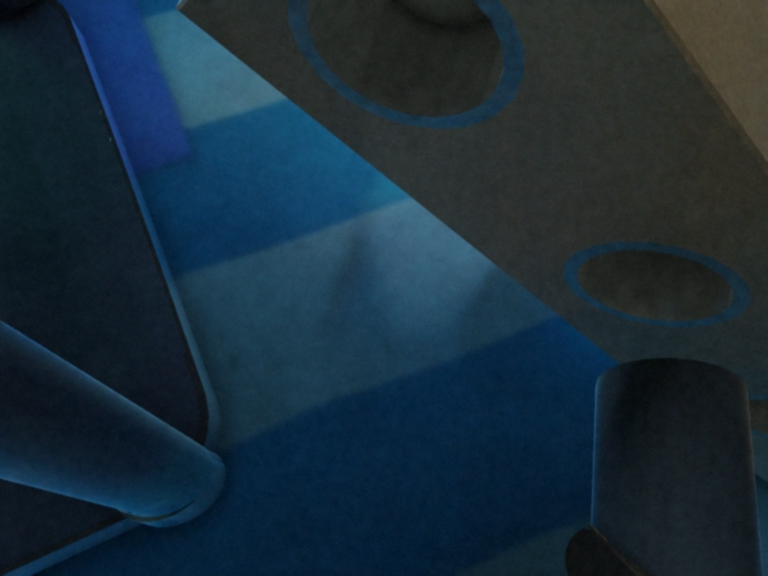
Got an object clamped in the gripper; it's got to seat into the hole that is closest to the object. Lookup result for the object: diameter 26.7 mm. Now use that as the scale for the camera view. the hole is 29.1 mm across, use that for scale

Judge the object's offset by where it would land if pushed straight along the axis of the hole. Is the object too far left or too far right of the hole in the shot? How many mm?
Right, 6.3 mm

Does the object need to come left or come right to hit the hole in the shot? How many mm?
Left, 6.3 mm

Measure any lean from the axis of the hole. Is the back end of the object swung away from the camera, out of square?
No

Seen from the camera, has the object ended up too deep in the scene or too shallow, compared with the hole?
Too deep

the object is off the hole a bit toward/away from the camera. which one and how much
away, 5.3 mm

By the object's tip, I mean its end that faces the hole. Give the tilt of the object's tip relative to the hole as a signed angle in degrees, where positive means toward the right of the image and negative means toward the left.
-9°
